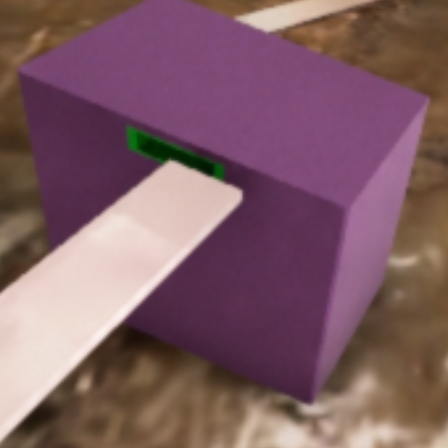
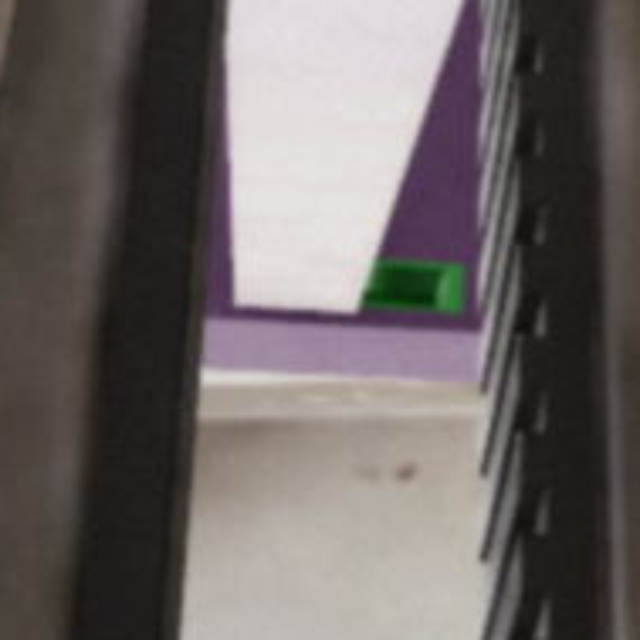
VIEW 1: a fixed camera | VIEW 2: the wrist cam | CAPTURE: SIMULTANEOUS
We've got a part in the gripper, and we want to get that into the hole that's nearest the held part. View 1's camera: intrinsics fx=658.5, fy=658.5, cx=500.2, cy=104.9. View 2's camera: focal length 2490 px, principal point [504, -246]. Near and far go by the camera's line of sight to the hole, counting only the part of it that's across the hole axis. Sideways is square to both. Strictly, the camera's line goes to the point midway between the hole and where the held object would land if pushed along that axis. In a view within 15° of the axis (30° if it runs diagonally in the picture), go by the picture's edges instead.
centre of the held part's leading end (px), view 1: [205, 180]
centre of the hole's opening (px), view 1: [175, 157]
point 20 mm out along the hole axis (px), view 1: [98, 222]
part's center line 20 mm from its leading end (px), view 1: [128, 249]
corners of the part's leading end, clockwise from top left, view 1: [170, 159], [242, 190], [241, 201], [169, 170]
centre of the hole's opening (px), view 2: [378, 284]
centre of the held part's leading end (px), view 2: [296, 297]
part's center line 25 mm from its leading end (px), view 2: [300, 270]
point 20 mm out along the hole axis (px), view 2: [387, 253]
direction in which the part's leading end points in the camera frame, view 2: [-0.10, 0.33, 0.94]
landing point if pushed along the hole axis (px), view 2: [295, 305]
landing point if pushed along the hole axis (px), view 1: [222, 164]

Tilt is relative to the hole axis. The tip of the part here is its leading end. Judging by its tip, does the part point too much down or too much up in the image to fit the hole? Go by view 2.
up

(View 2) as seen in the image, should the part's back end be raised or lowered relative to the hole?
it should be raised.

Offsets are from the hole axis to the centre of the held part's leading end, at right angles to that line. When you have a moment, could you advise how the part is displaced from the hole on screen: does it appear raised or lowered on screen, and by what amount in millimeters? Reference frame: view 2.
Lowered, 2.8 mm

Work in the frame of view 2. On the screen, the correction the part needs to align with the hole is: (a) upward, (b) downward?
(a) upward
